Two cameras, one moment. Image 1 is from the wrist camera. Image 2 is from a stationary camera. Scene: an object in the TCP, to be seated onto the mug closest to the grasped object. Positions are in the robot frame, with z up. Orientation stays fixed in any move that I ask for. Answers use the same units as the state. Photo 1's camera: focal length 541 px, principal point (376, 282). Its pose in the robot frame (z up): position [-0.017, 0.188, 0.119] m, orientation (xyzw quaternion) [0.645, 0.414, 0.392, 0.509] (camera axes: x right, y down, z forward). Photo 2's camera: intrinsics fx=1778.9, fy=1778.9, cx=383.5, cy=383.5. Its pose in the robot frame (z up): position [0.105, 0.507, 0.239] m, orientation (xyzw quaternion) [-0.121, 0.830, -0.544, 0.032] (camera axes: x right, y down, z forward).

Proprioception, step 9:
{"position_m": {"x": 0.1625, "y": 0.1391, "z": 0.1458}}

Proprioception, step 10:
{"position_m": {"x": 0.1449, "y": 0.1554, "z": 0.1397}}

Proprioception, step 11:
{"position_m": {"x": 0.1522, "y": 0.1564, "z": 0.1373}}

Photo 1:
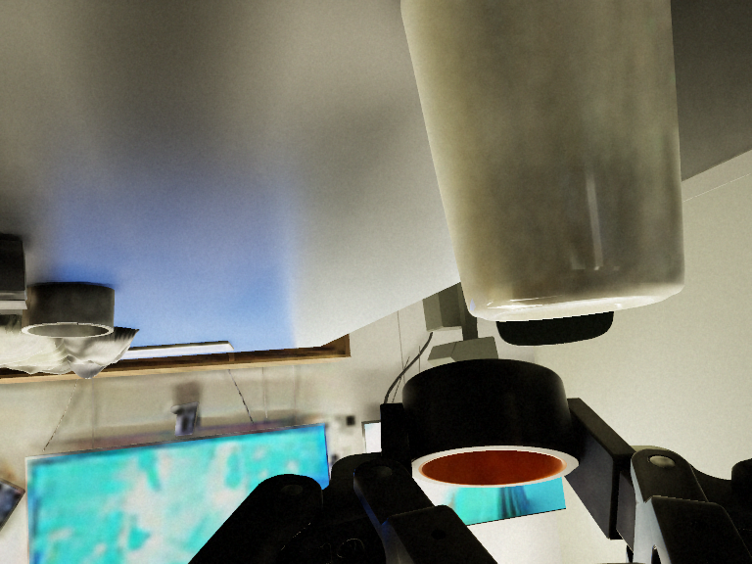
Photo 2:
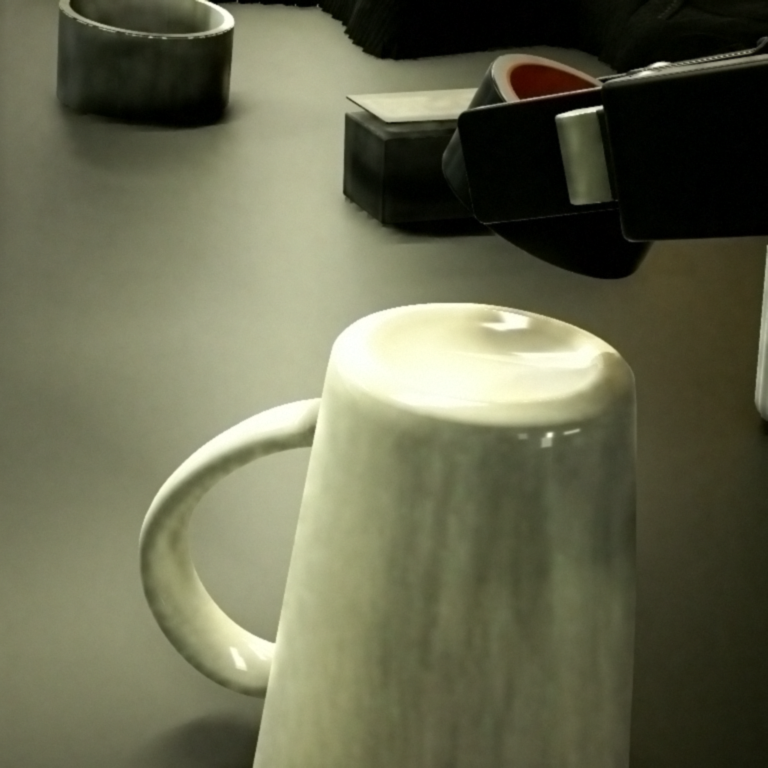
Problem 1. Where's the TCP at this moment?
{"x": 0.1522, "y": 0.1564, "z": 0.1373}
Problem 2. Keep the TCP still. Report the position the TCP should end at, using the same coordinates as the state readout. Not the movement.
{"x": 0.1522, "y": 0.1564, "z": 0.1373}
